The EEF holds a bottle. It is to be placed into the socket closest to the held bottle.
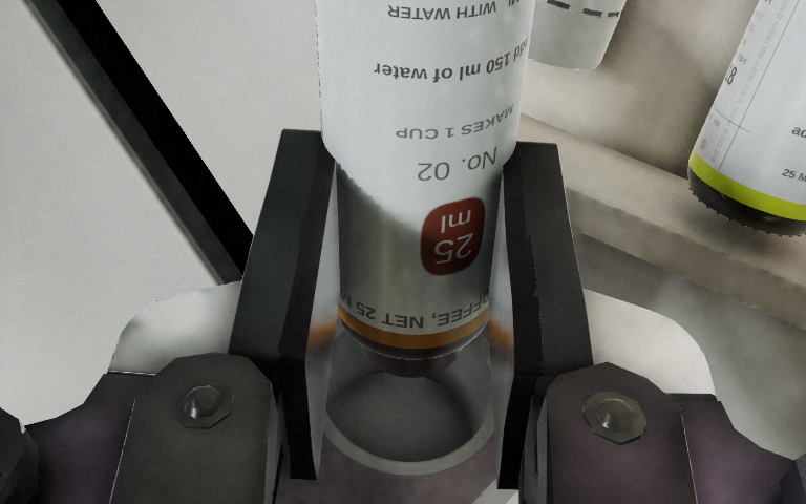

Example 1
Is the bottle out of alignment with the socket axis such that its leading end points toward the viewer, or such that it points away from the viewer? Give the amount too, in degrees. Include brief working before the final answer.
Leading end at [411, 337]
50 mm back along its center line: [422, 41]
If it were straight, that would be at [450, 84]
The difference has a component of 44.7 px away from the viewer
At about 5.69 px/mm, that's 44.7 / 5.69 = 7.9 mm
Its rear end leans asin(7.9 / 50) = 9° that way, so its leading end points toward the viewer
=> Toward, 9 deg
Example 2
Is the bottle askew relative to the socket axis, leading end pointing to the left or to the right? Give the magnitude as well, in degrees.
Right, 5 deg
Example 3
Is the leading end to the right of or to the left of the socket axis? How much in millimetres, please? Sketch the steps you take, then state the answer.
Leading end at [411, 337], socket at [406, 380]
Gap along the axis ≈ 10.4 mm
Pushed straight in, it lands at [405, 371]
Its miss has a component of 2.4 px to the left
Scale that way ≈ 6.08 px/mm
Offset = 2.4 / 6.08 = 0.4 mm
=> Left, 0.4 mm
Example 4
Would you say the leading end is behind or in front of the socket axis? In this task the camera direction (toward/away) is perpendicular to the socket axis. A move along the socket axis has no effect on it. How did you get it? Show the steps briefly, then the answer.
Leading end at [411, 337], socket at [406, 380]
Gap along the axis ≈ 10.4 mm
Pushed straight in, it lands at [405, 371]
Its miss has a component of 8.6 px away from the viewer
Scale that way ≈ 5.31 px/mm
Offset = 8.6 / 5.31 = 1.6 mm
=> Behind
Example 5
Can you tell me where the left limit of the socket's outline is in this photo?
[321, 366]
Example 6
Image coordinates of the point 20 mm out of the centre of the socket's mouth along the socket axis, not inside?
[417, 311]
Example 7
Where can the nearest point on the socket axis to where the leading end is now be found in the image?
[412, 346]
